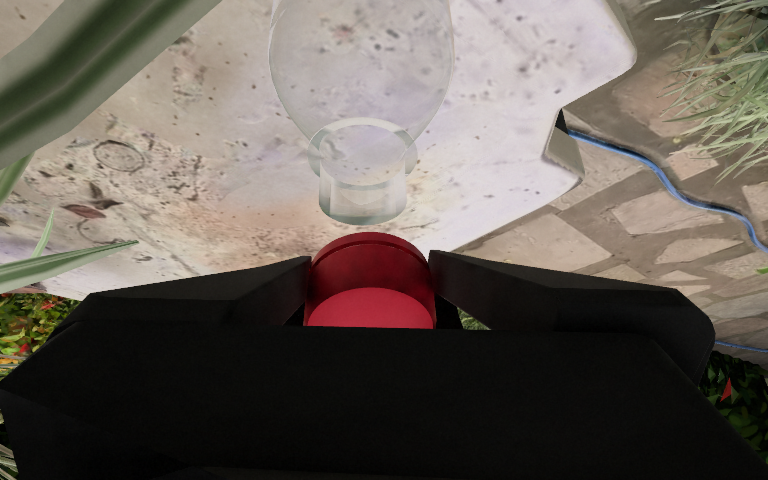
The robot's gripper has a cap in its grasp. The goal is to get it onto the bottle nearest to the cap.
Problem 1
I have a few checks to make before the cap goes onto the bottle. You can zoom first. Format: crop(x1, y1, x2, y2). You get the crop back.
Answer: crop(250, 90, 540, 380)
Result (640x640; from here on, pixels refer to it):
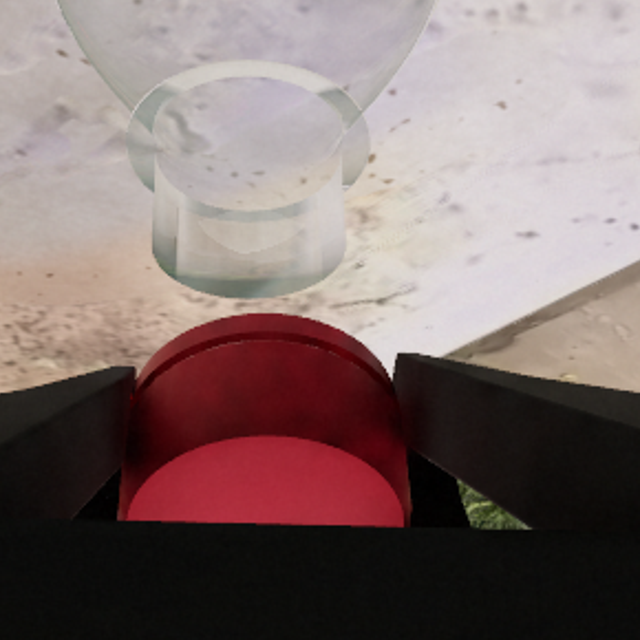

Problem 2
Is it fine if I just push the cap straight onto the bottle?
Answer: Not yet. Tilt the cap's back end 20.4 deg farther from the camera, pivoting on its leading end. Move the cap 2 mm left. Then slide it straight on.
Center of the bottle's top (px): [249, 249]
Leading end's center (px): [264, 416]
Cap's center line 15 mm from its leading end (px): [265, 514]
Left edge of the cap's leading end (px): [128, 417]
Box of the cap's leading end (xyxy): [128, 312, 397, 506]
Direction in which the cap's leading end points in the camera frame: [-0.03, -0.64, 0.76]
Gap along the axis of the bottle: 24 mm
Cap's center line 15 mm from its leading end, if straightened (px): [265, 538]
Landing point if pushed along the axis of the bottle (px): [262, 248]
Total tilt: 20.4 deg
